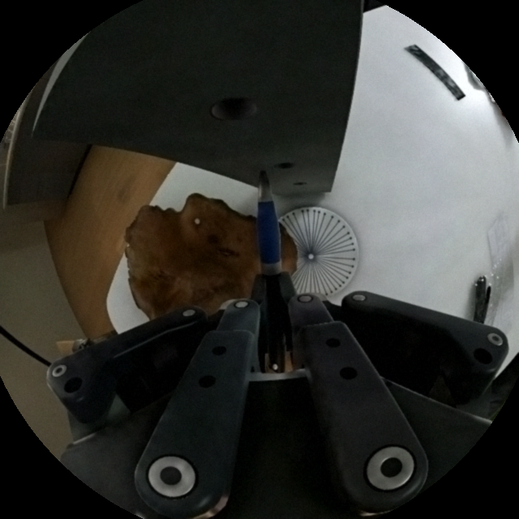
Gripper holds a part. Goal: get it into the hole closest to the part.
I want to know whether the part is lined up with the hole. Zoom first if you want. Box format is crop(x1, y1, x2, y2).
crop(210, 150, 310, 250)
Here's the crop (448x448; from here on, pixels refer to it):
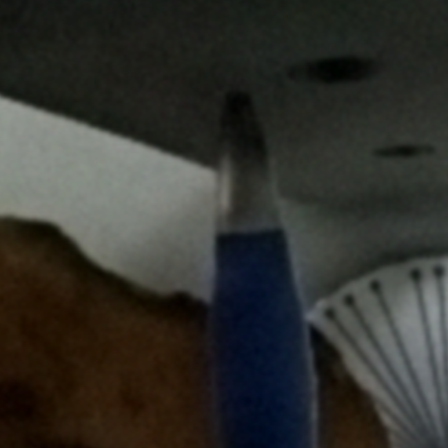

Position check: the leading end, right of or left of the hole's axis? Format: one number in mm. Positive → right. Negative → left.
-10.8

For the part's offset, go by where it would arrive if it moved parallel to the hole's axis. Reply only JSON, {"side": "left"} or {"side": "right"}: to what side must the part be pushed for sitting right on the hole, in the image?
{"side": "right"}

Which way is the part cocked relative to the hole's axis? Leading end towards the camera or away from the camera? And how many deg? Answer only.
7° towards

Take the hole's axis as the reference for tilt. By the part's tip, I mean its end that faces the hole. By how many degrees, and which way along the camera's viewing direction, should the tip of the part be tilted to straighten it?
7° away from the camera

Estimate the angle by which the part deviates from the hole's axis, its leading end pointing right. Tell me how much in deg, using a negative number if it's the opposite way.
0
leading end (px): x=237, y=93
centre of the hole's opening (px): x=339, y=70
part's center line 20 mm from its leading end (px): x=254, y=276
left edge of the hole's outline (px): x=293, y=73
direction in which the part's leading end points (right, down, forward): [-0.09, -0.94, -0.32]
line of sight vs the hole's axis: 75°
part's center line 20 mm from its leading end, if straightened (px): x=251, y=277
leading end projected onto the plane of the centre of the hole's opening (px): x=236, y=81
